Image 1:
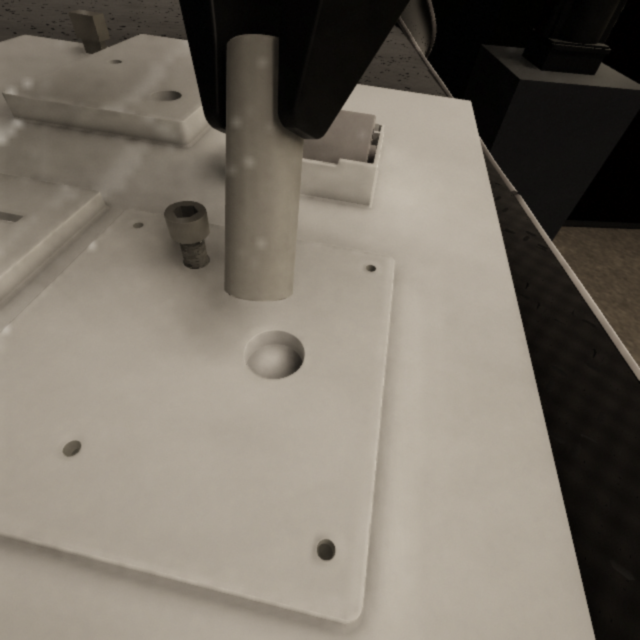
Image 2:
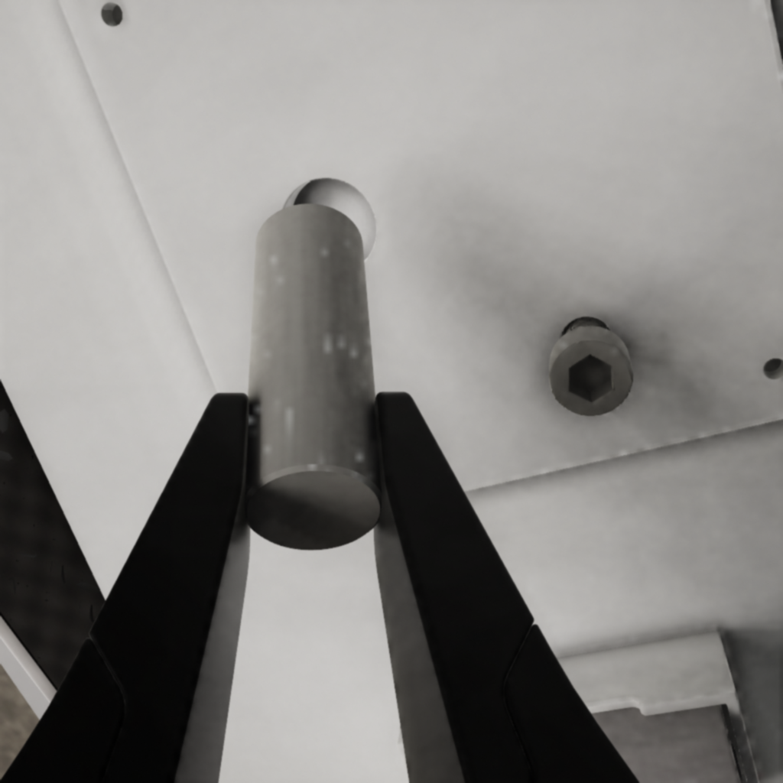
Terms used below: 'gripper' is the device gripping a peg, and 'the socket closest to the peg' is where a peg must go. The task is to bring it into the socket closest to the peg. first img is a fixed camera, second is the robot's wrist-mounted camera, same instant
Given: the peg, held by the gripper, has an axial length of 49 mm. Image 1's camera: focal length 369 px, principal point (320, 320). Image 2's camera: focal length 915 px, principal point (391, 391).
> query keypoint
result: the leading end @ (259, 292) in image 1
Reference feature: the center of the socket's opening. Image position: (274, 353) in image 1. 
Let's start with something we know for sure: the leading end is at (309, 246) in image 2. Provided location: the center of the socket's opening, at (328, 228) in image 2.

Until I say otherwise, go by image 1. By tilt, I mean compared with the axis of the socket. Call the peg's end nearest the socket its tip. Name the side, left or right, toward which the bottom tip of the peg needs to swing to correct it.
right
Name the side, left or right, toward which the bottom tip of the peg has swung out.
left
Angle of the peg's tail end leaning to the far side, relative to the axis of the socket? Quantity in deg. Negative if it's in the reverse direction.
29
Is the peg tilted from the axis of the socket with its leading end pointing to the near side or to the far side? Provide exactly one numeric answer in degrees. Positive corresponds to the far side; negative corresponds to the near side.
-29
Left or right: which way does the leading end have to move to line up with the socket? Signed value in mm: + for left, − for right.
-3.2
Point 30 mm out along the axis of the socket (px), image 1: (272, 274)
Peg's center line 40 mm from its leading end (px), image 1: (266, 103)
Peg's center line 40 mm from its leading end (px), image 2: (312, 450)
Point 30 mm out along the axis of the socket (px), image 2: (280, 264)
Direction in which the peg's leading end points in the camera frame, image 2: [-0.07, -0.72, 0.69]
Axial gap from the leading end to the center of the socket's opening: 24.2 mm
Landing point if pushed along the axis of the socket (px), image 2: (343, 219)
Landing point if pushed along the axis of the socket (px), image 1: (263, 352)
